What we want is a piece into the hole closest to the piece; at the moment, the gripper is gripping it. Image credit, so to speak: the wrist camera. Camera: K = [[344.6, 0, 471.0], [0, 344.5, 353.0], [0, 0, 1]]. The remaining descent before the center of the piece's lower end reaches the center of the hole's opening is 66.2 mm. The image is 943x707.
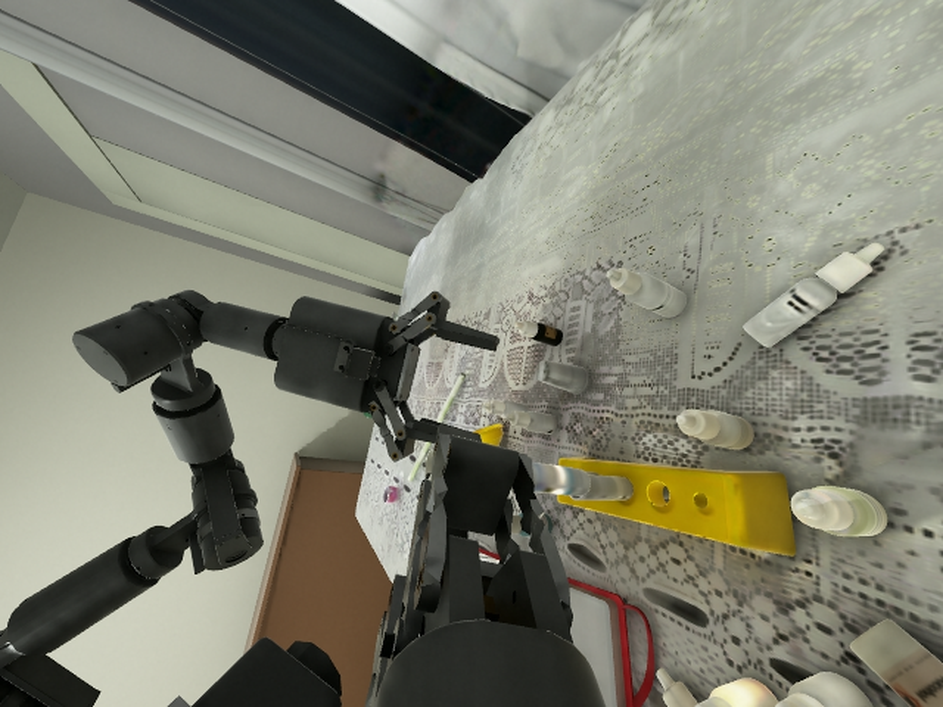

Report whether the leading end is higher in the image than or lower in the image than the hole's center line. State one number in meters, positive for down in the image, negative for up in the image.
-0.003
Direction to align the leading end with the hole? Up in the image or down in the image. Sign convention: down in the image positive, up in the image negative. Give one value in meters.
0.003
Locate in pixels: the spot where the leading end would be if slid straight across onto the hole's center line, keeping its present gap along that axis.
(589, 488)
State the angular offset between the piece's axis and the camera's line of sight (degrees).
51.8°
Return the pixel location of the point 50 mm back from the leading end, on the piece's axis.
(511, 474)
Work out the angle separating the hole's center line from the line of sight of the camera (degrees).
33.4°
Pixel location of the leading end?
(585, 483)
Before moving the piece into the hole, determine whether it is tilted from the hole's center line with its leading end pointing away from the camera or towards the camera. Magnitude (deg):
towards, 8.8°
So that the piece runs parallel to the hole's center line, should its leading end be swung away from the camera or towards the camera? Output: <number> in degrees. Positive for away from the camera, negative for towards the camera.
8.8
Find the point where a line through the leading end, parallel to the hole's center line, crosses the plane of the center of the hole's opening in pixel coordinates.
(653, 489)
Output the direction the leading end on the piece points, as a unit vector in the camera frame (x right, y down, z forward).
[0.93, 0.21, 0.31]
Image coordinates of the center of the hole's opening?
(657, 493)
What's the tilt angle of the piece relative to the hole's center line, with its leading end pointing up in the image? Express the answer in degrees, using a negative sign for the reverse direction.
-1.4
